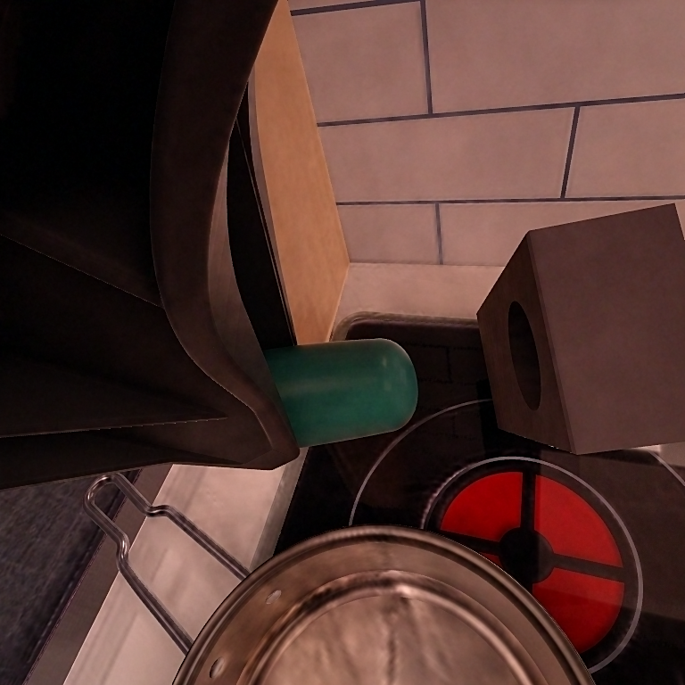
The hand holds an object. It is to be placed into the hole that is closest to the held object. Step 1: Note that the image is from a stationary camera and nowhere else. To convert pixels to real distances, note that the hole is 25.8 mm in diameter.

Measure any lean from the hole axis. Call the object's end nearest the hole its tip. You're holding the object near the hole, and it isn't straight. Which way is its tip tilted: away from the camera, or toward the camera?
toward
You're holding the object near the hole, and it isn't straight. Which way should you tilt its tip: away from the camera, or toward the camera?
away
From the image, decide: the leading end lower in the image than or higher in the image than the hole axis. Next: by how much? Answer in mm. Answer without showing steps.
lower, 1.9 mm
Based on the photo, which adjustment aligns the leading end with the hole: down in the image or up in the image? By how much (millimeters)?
up, 1.9 mm
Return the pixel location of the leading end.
x=416, y=379
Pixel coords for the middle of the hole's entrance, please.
x=523, y=355
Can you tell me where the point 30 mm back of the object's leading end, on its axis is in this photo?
x=298, y=397
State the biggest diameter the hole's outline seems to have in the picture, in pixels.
112 px
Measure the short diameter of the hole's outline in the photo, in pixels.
26 px
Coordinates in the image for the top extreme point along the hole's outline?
x=512, y=301
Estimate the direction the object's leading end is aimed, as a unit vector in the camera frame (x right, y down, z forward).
[0.97, -0.16, -0.20]
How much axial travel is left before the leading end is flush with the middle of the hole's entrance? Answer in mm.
25.0 mm
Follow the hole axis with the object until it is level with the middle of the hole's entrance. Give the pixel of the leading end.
x=524, y=363
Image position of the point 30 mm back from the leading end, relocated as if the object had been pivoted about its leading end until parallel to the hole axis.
x=296, y=398
